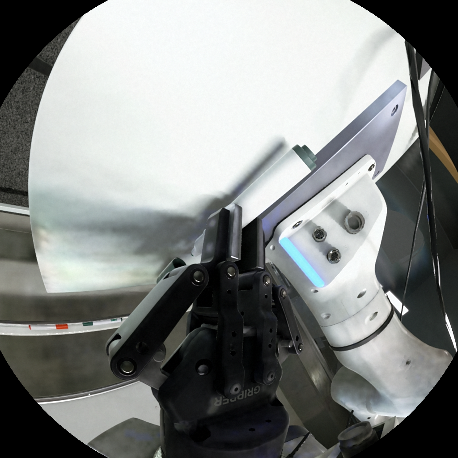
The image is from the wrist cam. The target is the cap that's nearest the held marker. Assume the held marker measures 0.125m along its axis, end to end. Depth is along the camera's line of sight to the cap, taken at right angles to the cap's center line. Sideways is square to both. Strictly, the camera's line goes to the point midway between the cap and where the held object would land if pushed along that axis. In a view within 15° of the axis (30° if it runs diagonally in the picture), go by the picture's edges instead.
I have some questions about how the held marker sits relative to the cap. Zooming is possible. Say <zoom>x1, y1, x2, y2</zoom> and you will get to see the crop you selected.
<zoom>120, 220, 220, 320</zoom>
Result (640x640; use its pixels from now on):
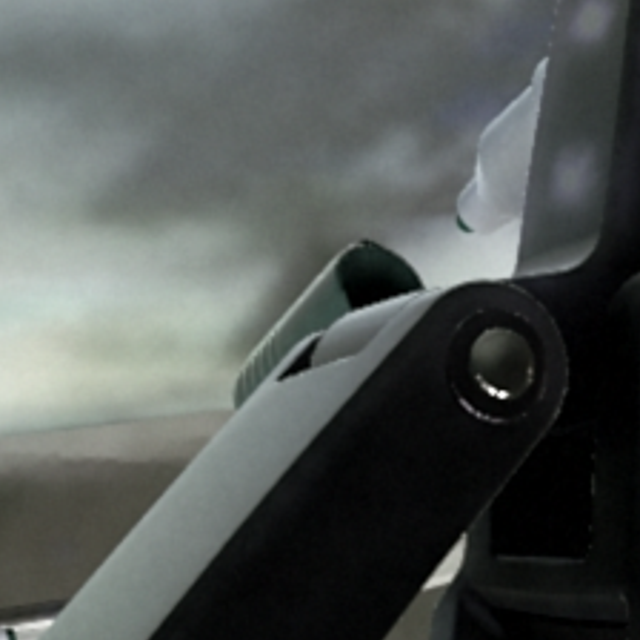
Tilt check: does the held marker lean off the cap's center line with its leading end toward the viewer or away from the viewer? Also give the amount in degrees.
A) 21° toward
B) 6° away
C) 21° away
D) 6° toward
B
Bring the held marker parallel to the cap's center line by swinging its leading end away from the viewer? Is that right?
No
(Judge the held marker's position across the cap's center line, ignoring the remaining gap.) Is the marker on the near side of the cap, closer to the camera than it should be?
Yes
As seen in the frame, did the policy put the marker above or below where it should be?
Below
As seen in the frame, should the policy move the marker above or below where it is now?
Above
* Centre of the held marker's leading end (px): (463, 225)
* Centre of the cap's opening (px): (384, 289)
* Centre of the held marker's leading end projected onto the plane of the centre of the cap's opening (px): (384, 305)
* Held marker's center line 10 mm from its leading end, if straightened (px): (502, 186)
